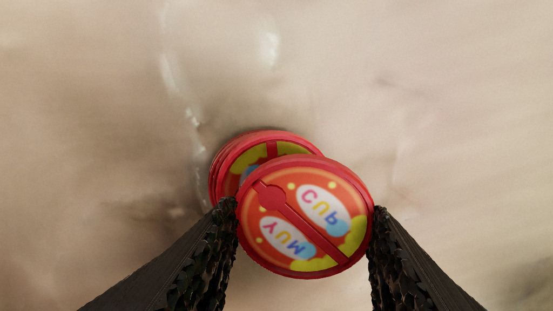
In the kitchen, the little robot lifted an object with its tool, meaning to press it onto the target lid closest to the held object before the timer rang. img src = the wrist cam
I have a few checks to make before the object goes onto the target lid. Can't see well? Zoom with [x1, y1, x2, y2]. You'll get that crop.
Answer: [150, 20, 430, 300]
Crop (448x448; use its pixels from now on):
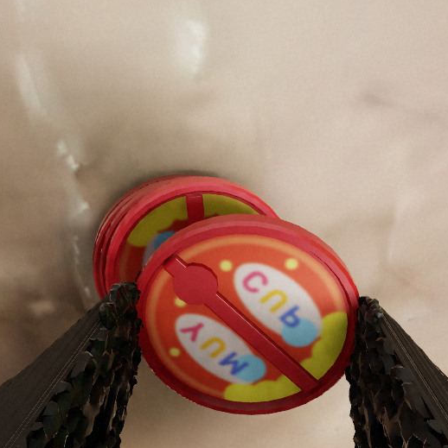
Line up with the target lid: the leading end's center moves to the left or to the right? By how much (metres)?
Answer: left, 0.0057 m
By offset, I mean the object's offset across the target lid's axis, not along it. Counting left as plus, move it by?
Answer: 5.7 mm
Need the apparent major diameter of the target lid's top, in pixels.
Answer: 192 px
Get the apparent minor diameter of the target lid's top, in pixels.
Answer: 171 px
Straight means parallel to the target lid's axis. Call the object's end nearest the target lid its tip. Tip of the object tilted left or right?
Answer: Right
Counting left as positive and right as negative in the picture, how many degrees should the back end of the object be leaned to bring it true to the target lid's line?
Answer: -15.3°
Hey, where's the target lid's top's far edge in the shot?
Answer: x=232, y=350
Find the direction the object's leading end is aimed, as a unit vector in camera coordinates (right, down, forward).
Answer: [0.11, -0.39, 0.92]
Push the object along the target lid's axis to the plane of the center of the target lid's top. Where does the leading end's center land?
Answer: x=226, y=277
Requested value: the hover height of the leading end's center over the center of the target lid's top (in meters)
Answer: 0.0201 m
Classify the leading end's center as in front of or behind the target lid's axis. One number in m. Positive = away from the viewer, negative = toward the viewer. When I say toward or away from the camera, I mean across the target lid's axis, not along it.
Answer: 0.0032
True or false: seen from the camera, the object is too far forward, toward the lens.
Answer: False
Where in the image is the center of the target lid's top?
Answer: x=202, y=275
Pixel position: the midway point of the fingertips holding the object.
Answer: x=244, y=310
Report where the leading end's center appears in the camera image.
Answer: x=244, y=317
